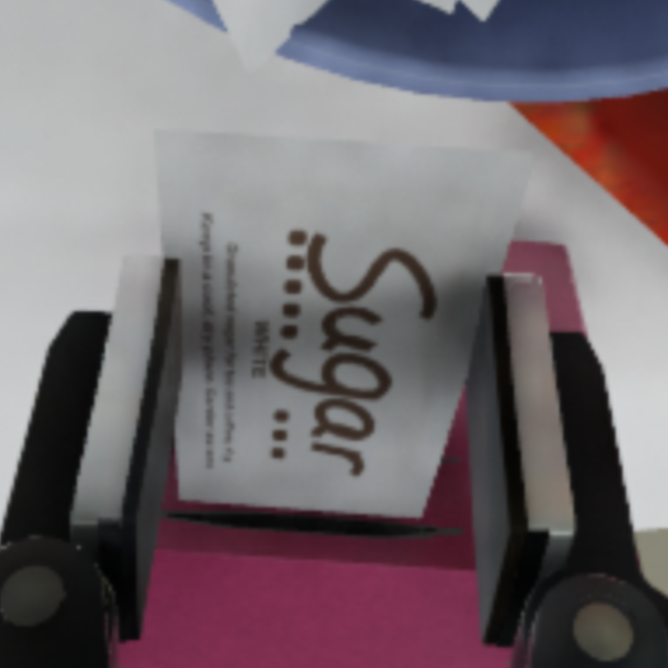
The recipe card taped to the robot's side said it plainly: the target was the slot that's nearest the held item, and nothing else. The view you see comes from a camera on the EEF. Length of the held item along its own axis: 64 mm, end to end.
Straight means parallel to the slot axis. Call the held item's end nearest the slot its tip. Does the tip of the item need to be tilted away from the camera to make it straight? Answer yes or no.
no
